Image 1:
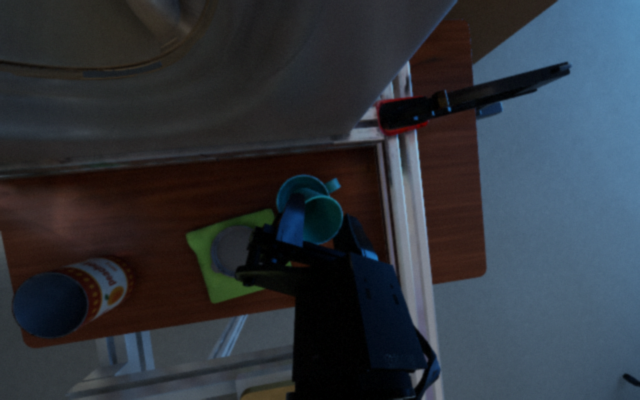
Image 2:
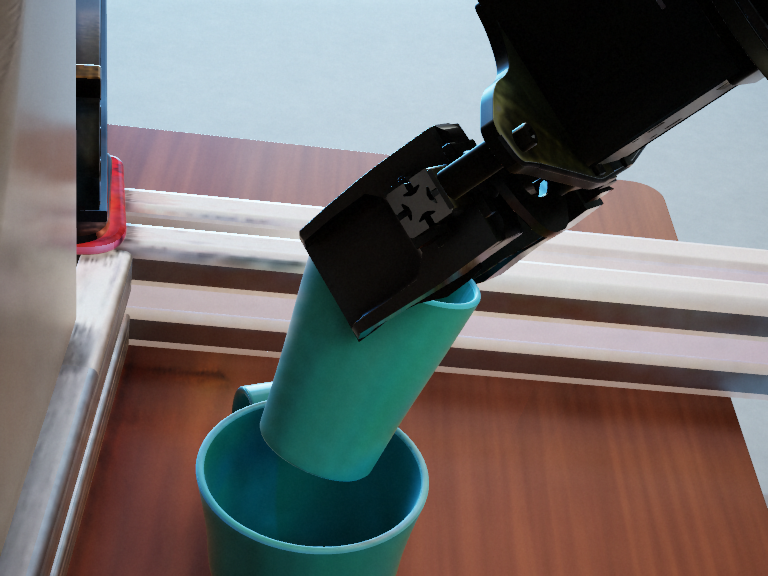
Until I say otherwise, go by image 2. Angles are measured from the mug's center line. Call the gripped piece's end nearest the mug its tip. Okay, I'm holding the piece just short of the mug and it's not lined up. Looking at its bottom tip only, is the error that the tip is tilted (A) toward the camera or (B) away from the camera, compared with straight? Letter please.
A
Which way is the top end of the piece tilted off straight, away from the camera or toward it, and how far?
Away from the camera, 12.7 degrees
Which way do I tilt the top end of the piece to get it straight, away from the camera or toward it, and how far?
Toward the camera, 12.7 degrees
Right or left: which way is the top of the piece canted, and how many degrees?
Right, 15.9 degrees
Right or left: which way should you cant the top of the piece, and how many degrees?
Left, 15.9 degrees
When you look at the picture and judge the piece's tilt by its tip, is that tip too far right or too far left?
The tip is too far left.
